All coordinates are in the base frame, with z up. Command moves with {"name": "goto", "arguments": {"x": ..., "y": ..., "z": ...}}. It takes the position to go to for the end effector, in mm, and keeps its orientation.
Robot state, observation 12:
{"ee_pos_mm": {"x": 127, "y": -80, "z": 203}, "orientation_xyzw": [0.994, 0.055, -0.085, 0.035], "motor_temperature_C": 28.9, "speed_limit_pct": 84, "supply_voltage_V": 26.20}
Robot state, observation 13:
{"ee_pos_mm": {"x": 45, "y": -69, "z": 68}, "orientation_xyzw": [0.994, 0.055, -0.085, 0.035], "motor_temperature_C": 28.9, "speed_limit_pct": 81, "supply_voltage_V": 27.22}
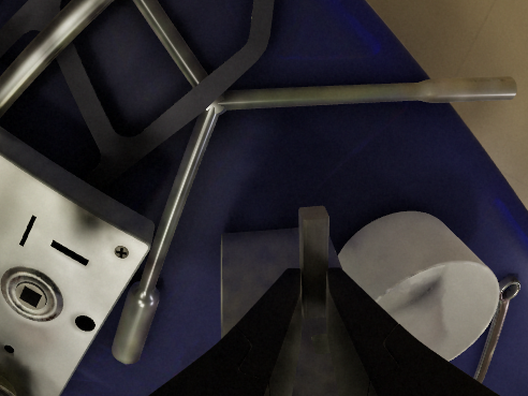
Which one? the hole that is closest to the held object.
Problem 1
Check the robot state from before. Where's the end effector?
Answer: {"x": 45, "y": -69, "z": 68}

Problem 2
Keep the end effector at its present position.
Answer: {"name": "goto", "arguments": {"x": 45, "y": -69, "z": 68}}

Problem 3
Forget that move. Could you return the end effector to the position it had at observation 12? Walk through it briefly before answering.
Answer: Now at {"x": 45, "y": -69, "z": 68}
Move by {"x": 82, "y": -11, "z": 135}
x: 45 + 82 = 127
y: -69 - 11 = -80
z: 68 + 135 = 203
Answer: {"name": "goto", "arguments": {"x": 127, "y": -80, "z": 203}}

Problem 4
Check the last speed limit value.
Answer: 81%
